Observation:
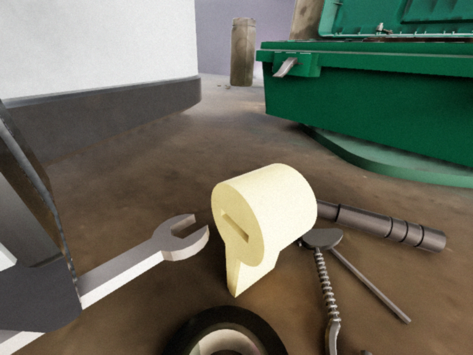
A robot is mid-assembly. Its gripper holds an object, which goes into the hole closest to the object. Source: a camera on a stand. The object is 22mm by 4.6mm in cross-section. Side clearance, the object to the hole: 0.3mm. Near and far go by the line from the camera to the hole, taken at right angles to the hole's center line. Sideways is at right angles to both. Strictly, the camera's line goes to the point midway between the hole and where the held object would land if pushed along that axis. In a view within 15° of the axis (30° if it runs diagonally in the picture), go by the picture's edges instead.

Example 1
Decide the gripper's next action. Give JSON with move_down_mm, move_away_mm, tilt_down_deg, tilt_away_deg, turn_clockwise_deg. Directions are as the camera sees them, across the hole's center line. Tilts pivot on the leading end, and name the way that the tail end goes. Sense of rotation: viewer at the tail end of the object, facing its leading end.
{"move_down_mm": 7.1, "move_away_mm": 5.0, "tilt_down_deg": -5, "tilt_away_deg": 1, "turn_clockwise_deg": 10}
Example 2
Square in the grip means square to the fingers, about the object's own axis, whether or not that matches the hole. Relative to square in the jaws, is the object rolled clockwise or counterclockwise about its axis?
Counterclockwise
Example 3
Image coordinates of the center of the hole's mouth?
(233, 224)
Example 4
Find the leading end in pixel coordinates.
(201, 223)
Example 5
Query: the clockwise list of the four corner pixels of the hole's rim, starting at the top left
(220, 208), (248, 235), (247, 243), (220, 215)
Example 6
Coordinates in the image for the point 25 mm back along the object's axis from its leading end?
(142, 257)
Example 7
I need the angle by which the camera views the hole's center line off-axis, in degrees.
64°
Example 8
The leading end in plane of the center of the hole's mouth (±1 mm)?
No
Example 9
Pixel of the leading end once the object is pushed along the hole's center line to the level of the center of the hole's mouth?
(231, 209)
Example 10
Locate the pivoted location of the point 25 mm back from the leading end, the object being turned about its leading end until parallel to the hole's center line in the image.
(140, 251)
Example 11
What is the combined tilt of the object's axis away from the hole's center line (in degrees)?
5°
